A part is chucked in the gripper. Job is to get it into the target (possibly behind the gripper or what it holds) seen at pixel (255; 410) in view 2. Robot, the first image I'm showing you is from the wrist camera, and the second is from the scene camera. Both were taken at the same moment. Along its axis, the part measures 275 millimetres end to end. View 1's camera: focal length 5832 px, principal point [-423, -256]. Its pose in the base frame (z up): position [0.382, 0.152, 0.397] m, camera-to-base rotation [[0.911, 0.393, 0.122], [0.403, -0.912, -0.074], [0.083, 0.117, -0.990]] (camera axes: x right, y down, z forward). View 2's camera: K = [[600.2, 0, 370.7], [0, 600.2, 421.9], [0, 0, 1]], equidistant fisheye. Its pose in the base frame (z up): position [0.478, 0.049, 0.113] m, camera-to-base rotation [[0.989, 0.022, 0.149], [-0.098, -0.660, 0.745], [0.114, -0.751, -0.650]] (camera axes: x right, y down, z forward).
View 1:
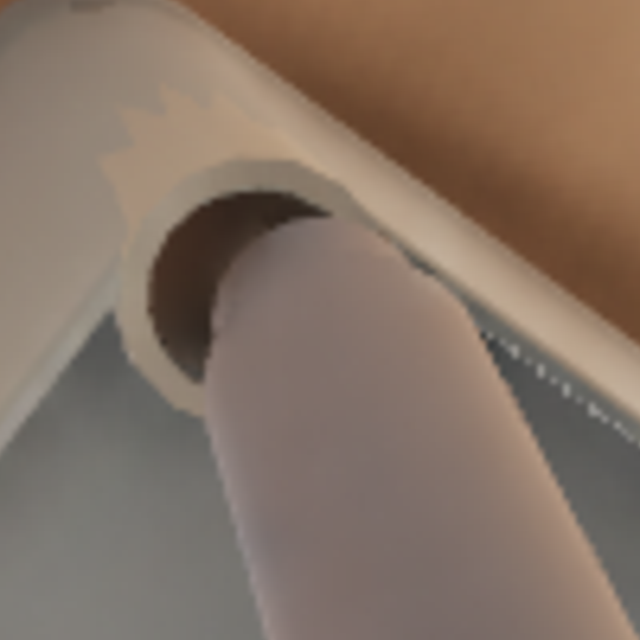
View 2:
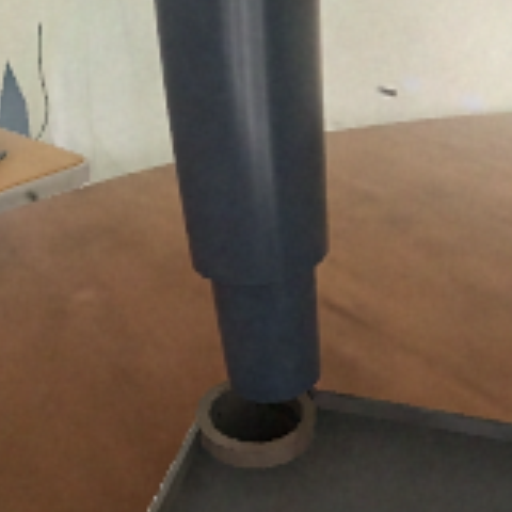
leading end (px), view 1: [320, 322]
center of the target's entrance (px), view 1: [255, 293]
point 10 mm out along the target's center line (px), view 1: [289, 329]
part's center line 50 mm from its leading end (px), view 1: [403, 532]
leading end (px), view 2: [274, 370]
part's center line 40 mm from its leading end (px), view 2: [241, 59]
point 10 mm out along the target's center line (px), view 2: [255, 350]
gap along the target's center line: 6.4 mm
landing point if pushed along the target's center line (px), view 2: [273, 408]
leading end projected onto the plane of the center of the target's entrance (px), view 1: [297, 299]
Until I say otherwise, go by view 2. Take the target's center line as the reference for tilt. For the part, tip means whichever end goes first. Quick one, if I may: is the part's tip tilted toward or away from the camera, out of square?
Away
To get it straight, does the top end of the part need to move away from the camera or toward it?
Away
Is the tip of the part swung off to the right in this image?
Yes.
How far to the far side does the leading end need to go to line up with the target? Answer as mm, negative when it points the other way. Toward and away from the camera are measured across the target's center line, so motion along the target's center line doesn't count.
-0.6
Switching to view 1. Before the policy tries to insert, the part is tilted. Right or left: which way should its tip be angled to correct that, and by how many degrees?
Left, 7 degrees
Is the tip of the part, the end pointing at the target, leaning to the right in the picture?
Yes
